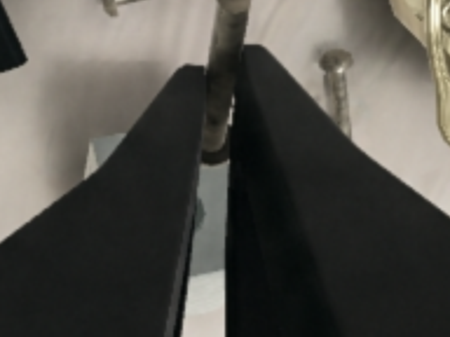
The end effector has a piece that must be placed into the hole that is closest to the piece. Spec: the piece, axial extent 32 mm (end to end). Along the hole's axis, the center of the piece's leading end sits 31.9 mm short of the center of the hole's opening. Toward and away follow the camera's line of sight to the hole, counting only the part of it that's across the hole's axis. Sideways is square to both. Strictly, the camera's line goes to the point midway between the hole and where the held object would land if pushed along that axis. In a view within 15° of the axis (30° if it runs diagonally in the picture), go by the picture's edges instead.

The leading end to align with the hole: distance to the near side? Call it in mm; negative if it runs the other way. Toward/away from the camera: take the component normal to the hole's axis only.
-3.1

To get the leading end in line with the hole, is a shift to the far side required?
yes

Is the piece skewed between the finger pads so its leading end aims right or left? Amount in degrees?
1.0° left

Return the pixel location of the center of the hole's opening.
(175, 212)

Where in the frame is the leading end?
(209, 149)

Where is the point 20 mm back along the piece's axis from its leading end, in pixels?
(223, 67)

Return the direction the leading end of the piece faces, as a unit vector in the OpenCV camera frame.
[-0.05, 0.57, 0.82]

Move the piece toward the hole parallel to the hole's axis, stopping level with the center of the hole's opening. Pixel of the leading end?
(170, 227)

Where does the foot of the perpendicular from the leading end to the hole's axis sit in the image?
(215, 131)

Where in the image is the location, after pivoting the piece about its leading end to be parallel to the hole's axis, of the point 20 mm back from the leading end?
(245, 75)
